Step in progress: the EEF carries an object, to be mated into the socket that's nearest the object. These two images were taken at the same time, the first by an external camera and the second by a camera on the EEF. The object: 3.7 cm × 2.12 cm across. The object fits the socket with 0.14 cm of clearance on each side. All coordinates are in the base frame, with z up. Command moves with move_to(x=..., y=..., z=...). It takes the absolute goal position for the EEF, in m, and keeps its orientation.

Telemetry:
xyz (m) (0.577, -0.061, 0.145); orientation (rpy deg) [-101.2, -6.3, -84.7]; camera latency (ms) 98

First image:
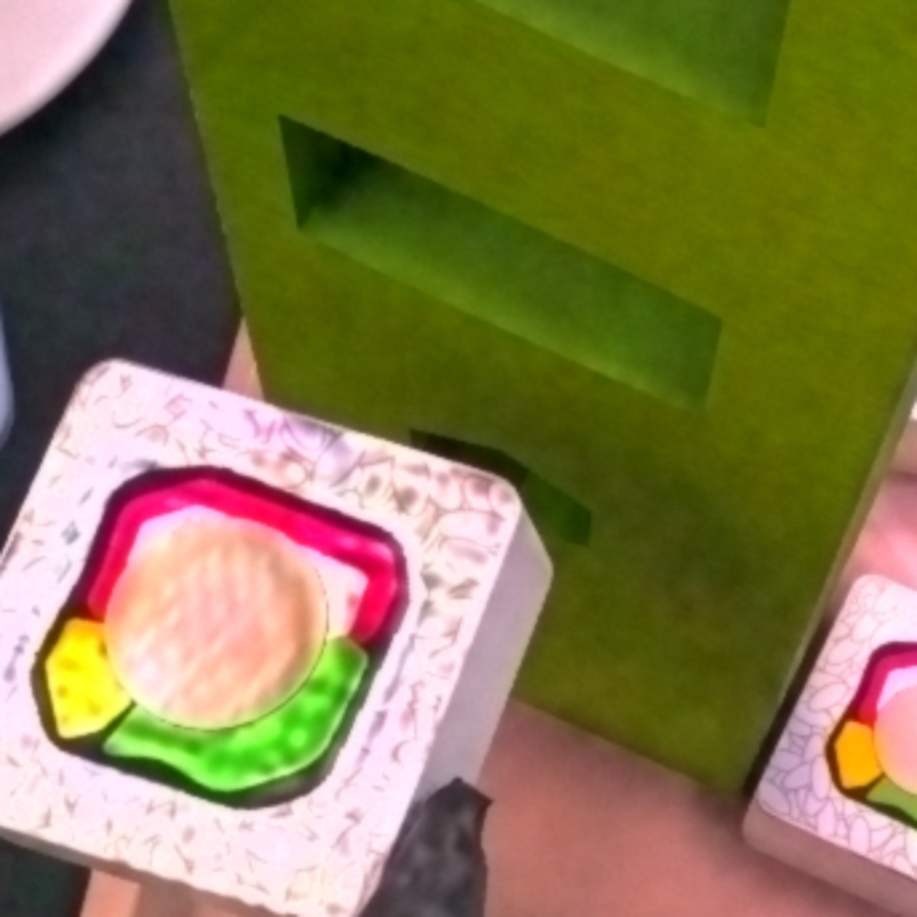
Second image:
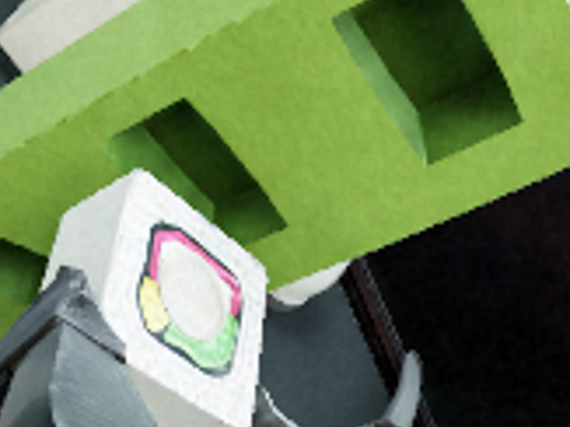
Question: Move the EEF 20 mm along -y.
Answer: move_to(x=0.577, y=-0.081, z=0.145)
